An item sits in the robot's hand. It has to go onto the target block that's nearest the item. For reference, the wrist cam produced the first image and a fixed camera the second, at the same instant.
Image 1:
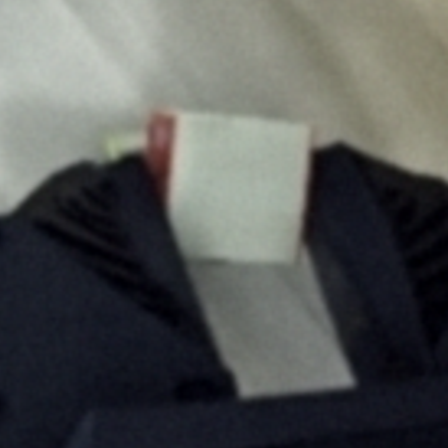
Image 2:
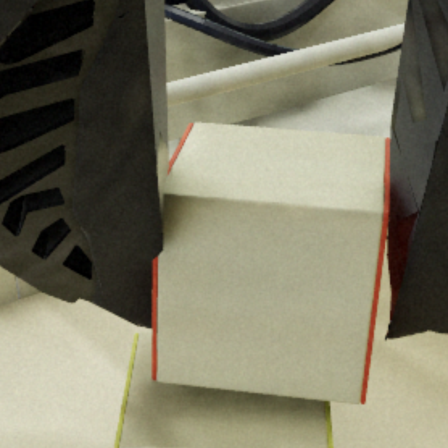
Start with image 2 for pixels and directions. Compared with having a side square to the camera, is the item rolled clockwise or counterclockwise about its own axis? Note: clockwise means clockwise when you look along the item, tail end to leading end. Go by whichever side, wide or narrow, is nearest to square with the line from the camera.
clockwise
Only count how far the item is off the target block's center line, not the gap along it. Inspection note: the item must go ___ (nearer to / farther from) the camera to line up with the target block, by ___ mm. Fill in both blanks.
Nearer to, 7 mm
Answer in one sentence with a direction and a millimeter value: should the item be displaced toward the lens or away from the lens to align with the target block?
It should be displaced 7 mm toward the lens.
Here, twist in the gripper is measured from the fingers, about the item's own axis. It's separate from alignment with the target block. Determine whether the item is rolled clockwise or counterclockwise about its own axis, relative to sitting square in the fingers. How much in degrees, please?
6° clockwise
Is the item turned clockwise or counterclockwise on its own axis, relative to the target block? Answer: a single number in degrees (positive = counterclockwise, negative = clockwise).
-6
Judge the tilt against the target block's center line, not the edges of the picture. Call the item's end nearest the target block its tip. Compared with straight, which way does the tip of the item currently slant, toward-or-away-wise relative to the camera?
Toward the camera
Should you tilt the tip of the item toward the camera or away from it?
away
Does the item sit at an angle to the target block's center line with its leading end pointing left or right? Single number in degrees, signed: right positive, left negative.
-3
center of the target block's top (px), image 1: [179, 206]
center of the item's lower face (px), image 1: [207, 176]
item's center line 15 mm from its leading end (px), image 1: [222, 183]
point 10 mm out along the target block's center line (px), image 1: [186, 215]
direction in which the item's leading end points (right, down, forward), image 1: [-0.08, 0.01, 1.00]
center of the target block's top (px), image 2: [226, 386]
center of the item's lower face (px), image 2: [267, 343]
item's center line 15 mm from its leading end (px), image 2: [273, 253]
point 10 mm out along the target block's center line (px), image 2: [225, 329]
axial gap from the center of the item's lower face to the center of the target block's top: 0.3 cm
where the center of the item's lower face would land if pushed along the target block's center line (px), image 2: [266, 357]
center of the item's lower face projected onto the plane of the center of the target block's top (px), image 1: [205, 174]
